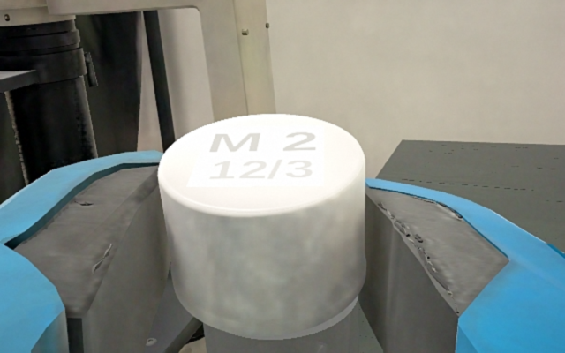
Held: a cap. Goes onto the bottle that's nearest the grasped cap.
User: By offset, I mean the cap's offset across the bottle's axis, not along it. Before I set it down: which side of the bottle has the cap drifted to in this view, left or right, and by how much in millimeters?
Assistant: Left, 1.6 millimeters

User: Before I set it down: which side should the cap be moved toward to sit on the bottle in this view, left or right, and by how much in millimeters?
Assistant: Right, 1.6 millimeters

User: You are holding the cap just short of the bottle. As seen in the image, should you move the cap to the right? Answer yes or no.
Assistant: Yes

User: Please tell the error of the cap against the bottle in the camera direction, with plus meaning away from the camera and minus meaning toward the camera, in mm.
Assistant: -1.9 mm

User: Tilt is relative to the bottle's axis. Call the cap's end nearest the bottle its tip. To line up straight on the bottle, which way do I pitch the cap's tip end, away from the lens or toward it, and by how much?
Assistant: Toward the lens, 11.1°
